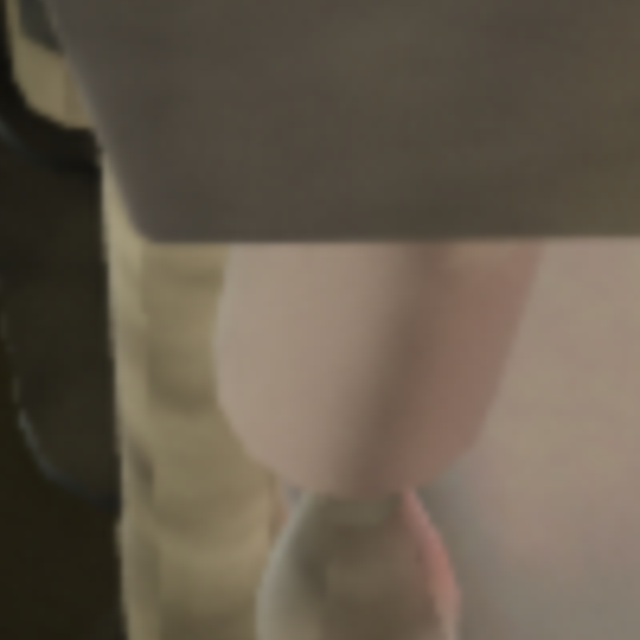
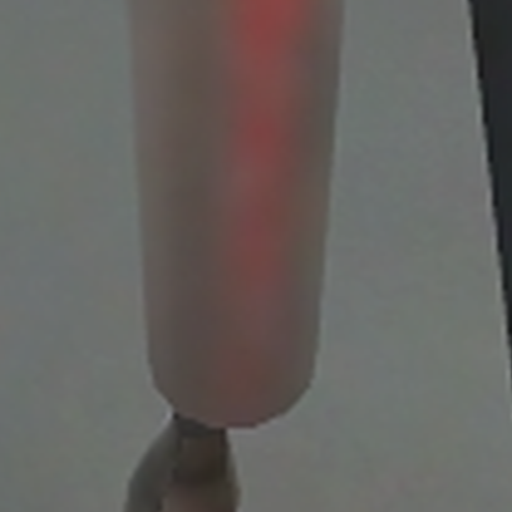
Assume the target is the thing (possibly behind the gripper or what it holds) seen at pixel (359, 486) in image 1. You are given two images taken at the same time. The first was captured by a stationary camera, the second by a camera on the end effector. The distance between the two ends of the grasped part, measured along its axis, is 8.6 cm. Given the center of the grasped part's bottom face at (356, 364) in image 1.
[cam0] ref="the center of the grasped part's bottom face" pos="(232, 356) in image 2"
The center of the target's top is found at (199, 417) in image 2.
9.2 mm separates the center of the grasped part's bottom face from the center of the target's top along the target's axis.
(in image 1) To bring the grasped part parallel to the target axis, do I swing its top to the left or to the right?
left
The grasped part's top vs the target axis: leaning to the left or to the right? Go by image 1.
right
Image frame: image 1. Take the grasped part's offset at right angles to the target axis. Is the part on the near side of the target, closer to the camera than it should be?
No
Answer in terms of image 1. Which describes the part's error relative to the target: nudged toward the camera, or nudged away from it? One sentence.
It's nudged away from the camera.
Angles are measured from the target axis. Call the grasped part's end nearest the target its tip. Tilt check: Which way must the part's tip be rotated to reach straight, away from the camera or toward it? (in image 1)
The tip must be rotated 6° toward the camera.
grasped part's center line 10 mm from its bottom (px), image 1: (377, 281)
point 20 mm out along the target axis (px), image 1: (360, 283)
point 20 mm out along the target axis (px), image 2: (226, 272)
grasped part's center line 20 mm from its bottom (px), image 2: (233, 213)
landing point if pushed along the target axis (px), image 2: (219, 418)
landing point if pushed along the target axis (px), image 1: (356, 454)
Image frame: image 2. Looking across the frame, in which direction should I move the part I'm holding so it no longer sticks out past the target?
To the left.
